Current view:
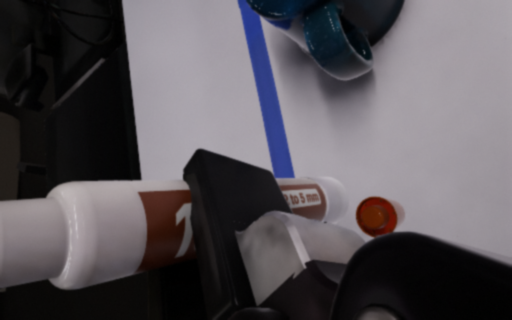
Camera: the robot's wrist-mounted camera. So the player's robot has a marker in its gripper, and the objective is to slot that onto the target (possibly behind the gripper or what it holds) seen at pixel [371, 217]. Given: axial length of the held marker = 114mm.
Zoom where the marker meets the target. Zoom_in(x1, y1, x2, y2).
zoom_in(240, 120, 400, 280)
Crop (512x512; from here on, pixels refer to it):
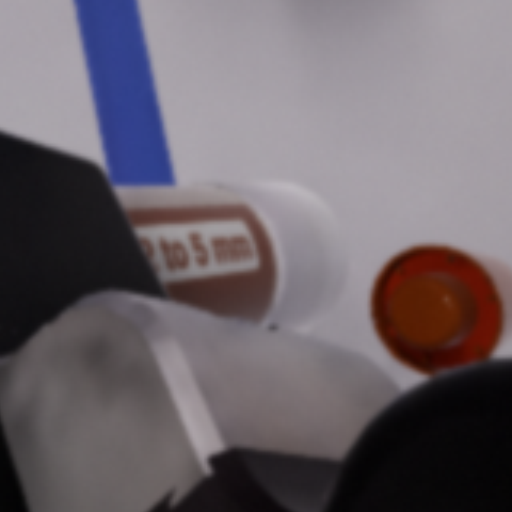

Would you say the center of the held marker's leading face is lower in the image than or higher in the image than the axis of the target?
Higher

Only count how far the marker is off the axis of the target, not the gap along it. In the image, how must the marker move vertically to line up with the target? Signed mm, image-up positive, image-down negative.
-9.8 mm

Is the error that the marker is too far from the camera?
Yes

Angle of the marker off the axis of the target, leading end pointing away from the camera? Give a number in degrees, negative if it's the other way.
-2

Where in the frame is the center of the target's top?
[421, 313]

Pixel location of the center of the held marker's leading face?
[278, 257]

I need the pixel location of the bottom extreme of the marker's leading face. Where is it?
[293, 333]

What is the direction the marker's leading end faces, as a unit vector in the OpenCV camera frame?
[0.64, 0.04, 0.77]

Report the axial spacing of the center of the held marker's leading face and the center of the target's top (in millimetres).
32.9 mm

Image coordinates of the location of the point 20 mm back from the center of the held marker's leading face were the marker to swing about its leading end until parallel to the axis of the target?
[191, 264]

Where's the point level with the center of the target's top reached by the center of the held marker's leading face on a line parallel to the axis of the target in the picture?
[380, 248]
